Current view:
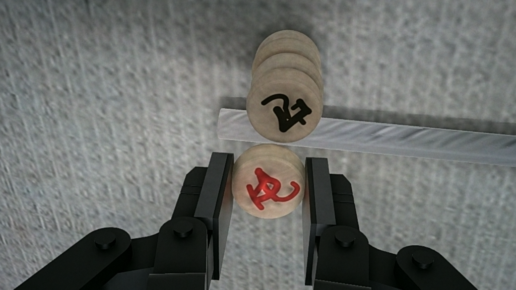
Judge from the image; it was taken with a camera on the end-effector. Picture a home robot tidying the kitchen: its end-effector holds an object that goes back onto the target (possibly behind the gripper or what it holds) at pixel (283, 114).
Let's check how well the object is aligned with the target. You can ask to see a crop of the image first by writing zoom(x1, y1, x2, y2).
zoom(120, 0, 410, 290)
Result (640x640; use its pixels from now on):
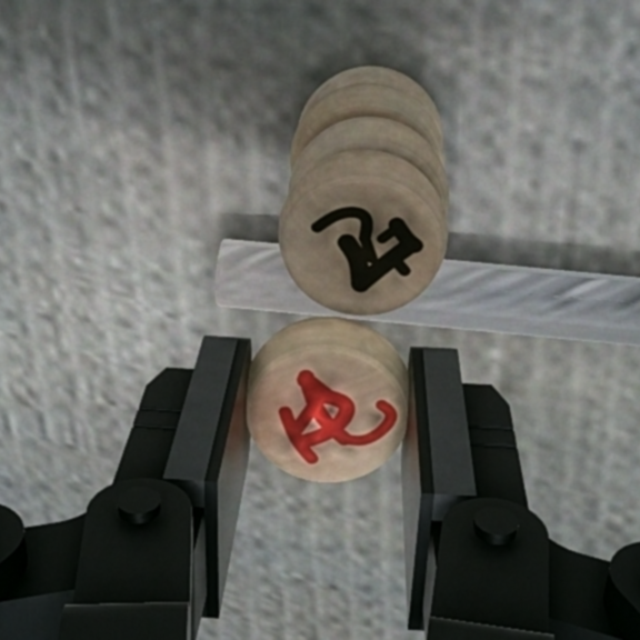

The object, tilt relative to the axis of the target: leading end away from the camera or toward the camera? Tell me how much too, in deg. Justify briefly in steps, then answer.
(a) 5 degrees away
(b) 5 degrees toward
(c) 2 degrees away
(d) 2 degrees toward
If it were straight, the object would be seen about 36° from end-on
It's seen about 31° from end-on
Its rear end leans 36 - 31 = 5° toward the camera, so its leading end points away from the camera
Answer: a

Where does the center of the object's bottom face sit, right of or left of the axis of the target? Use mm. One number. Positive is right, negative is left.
-3.4

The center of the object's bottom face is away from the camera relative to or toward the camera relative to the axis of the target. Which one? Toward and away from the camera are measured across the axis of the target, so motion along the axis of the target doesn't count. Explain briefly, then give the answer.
Leading end at x=329, y=380, target at x=361, y=252
Gap along the axis ≈ 3.8 mm
Pushed straight on, it lands at x=330, y=366
Its miss has a component of 115.8 px away from the camera
Scale that way ≈ 5.56 px/mm
Offset = 115.8 / 5.56 = 20.8 mm
Answer: Away

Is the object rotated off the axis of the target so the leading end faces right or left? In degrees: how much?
0 degrees
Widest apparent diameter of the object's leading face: 155 px
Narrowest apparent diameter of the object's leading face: 132 px
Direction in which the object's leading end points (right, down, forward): [0.06, -0.47, 0.88]
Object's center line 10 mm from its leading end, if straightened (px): x=325, y=420
